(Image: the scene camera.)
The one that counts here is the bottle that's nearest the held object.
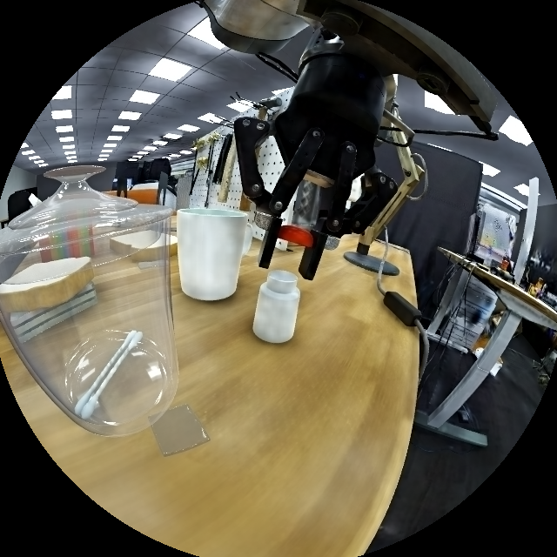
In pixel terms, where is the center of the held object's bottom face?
(292, 242)
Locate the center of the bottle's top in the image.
(283, 275)
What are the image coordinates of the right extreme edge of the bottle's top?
(298, 277)
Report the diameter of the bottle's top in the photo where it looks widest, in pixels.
30
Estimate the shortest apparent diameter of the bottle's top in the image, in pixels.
10
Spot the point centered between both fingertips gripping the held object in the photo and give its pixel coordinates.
(284, 269)
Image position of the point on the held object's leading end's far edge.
(292, 242)
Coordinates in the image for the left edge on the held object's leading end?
(274, 236)
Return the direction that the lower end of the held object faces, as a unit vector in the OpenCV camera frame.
[-0.28, 0.94, 0.20]
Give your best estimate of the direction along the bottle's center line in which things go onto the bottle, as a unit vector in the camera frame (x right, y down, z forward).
[-0.16, 0.92, 0.37]
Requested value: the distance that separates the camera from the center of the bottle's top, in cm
14.6 cm
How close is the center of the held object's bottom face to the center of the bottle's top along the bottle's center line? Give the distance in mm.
22.4 mm
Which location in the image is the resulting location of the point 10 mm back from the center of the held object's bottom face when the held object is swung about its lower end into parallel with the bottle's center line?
(295, 229)
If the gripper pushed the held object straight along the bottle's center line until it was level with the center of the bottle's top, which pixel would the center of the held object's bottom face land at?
(287, 269)
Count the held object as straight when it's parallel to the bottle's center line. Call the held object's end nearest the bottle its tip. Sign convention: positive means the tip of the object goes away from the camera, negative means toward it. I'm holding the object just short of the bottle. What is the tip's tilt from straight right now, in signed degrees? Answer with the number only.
-10
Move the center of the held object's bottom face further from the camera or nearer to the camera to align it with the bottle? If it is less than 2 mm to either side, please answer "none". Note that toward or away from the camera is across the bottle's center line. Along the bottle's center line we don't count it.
nearer
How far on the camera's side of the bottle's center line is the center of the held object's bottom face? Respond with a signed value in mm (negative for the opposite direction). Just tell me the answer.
-14.5
